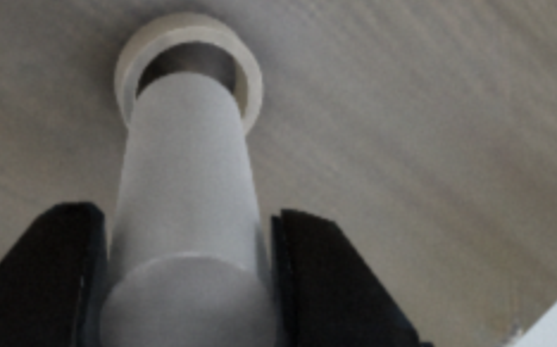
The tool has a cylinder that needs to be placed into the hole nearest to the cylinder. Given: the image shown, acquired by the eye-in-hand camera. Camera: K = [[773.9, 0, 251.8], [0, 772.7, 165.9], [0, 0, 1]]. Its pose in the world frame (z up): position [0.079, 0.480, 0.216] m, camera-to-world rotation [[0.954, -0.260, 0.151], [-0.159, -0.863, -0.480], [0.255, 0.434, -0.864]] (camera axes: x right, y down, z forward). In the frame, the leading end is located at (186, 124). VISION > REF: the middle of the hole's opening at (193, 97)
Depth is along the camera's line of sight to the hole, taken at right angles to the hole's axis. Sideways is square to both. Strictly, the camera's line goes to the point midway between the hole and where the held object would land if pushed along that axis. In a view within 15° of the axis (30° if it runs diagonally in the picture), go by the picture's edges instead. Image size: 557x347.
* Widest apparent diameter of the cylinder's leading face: 110 px
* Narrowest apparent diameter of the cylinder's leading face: 101 px
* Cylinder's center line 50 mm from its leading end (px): (186, 214)
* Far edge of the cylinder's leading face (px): (207, 169)
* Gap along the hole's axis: 13 mm
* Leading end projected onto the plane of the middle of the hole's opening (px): (177, 105)
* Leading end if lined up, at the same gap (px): (203, 115)
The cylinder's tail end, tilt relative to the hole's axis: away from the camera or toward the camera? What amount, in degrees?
Toward, 5°
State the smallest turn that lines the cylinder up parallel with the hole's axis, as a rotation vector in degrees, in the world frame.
[3, 10, 0]
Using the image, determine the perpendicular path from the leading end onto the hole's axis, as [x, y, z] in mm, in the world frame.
[4.9, 1.1, 0.0]
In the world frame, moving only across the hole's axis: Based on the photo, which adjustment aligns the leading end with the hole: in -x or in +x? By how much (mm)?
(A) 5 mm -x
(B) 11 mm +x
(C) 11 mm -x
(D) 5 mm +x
D
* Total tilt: 10°
